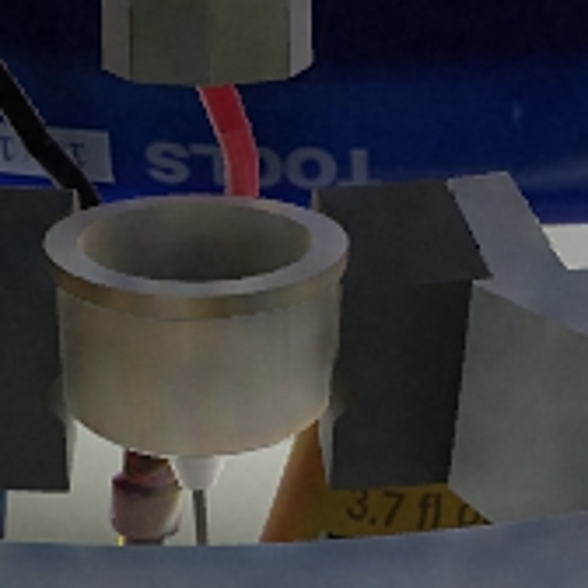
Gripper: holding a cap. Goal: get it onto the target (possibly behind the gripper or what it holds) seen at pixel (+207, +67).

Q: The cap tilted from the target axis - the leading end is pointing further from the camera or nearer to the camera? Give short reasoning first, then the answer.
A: Leading end at (196,239)
20 mm back along its center line: (197,490)
If it were straight, that would be at (201,494)
The difference has a component of 4.4 px further from the camera
At about 6.77 px/mm, that's 4.4 / 6.77 = 0.6 mm
Its back end leans asin(0.6 / 20) = 2° that way, so its leading end points nearer to the camera
Answer: Nearer
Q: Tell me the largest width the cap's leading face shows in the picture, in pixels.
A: 304 px
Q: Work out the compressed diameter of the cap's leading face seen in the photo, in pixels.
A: 101 px
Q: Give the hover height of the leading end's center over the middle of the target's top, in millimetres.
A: 11.3 mm
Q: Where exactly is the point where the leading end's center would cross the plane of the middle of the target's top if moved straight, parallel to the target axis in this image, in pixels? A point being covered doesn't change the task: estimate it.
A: (193,75)
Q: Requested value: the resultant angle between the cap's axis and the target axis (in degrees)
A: 2°
